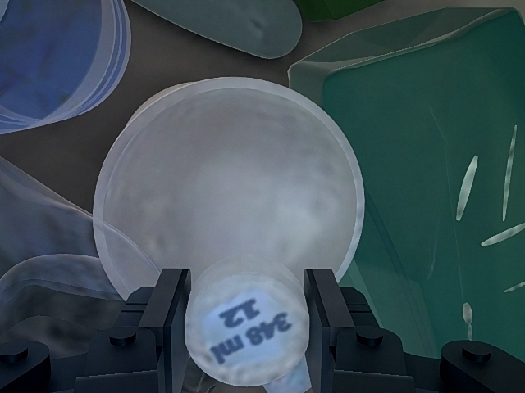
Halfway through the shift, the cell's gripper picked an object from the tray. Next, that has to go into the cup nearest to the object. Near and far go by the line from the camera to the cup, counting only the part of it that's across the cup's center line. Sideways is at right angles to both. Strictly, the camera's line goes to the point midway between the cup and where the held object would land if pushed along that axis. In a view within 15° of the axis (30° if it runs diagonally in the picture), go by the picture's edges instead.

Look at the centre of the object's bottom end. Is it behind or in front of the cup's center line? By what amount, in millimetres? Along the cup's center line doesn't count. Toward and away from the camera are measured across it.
18.5 mm behind
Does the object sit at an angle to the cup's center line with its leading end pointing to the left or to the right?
right
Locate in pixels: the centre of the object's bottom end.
(247, 307)
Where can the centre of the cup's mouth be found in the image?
(235, 217)
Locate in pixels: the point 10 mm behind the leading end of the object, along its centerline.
(247, 326)
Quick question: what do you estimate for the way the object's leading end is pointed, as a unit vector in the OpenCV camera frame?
[-0.03, -0.27, 0.96]
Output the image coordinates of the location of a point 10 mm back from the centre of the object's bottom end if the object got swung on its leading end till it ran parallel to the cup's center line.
(255, 324)
